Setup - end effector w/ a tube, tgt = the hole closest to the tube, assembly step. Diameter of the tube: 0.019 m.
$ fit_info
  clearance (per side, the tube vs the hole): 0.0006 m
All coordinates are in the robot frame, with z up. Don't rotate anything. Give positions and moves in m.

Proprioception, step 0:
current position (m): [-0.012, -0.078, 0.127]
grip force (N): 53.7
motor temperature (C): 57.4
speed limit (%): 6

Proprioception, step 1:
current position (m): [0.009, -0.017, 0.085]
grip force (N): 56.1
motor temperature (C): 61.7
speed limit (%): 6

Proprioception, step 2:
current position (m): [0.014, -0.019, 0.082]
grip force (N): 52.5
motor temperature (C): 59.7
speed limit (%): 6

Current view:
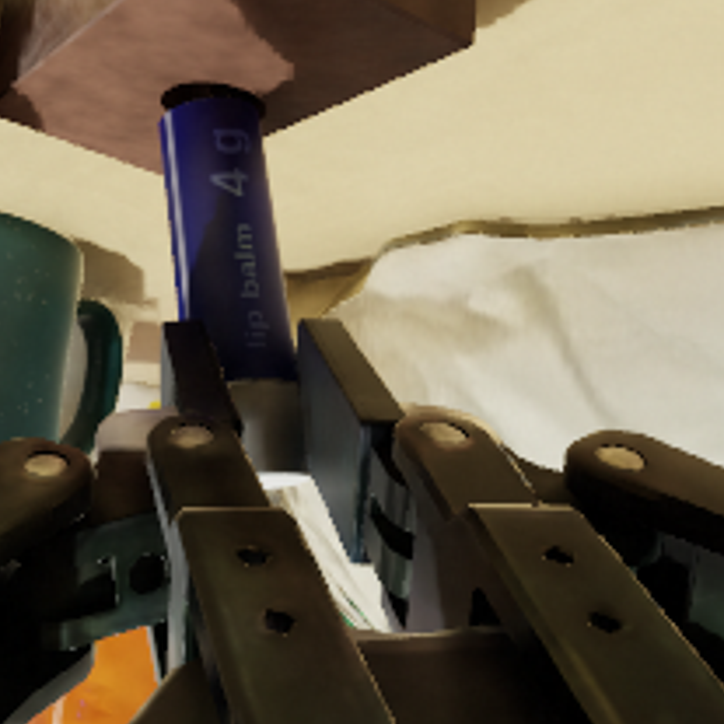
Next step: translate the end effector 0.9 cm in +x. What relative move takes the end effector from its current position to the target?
[0.009, 0.000, 0.000]
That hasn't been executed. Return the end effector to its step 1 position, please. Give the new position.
[0.009, -0.017, 0.085]
